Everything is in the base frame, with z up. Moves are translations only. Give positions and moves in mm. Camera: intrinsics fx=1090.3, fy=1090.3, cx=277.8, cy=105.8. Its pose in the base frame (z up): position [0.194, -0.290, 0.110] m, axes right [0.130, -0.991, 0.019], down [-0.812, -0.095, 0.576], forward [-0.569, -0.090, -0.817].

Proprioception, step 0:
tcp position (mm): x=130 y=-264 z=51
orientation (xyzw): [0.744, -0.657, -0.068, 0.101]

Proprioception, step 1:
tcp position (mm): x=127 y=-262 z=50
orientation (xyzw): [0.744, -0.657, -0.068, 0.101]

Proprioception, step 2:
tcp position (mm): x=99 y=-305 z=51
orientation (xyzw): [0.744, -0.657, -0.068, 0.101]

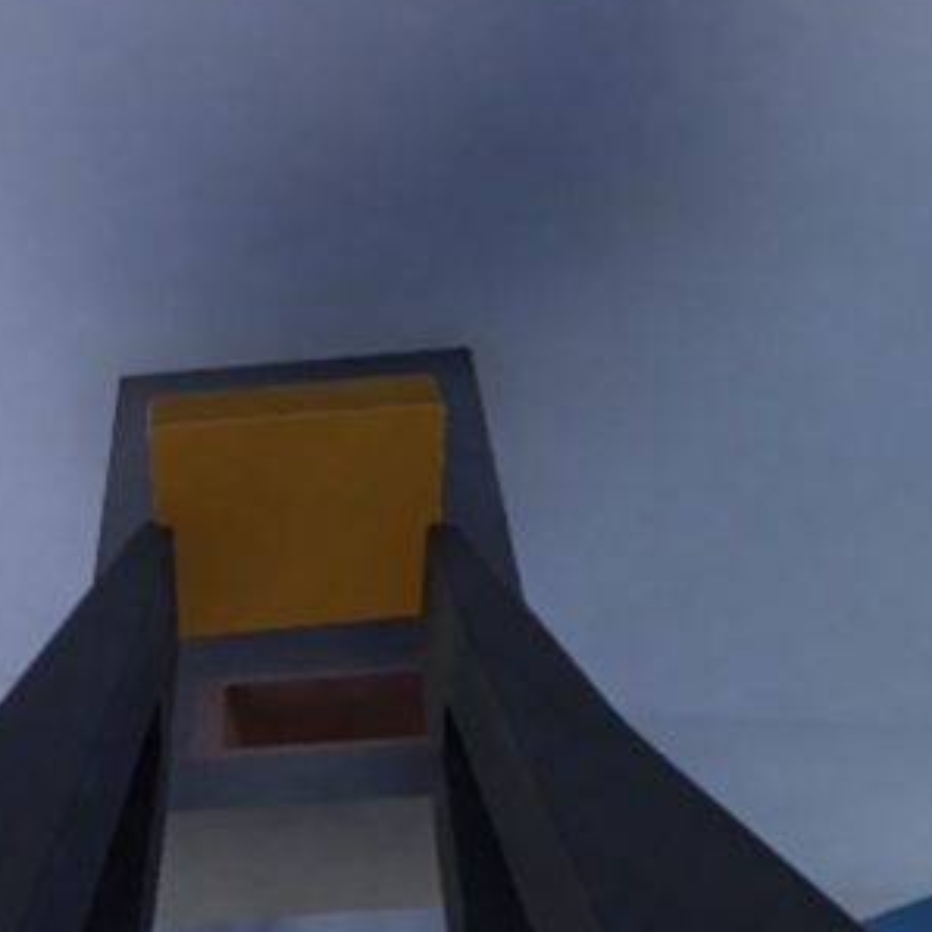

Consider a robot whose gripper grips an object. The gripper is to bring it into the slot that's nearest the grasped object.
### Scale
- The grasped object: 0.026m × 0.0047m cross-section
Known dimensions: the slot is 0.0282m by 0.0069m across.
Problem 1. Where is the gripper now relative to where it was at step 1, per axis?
x=-28 y=-43 z=1
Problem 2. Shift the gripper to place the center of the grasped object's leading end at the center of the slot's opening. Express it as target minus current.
x=-20 y=-9 z=0
